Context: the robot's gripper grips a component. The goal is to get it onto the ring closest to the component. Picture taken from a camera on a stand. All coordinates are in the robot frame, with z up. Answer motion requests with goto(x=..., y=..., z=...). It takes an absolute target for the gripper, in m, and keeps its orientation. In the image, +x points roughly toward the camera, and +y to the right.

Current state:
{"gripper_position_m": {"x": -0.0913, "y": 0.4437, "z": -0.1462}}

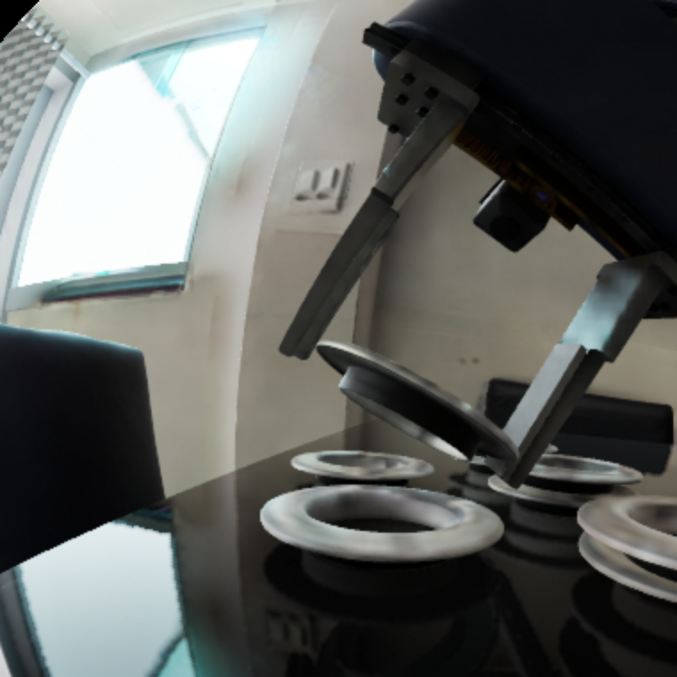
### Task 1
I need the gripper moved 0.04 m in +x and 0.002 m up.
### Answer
goto(x=-0.0513, y=0.4437, z=-0.1442)
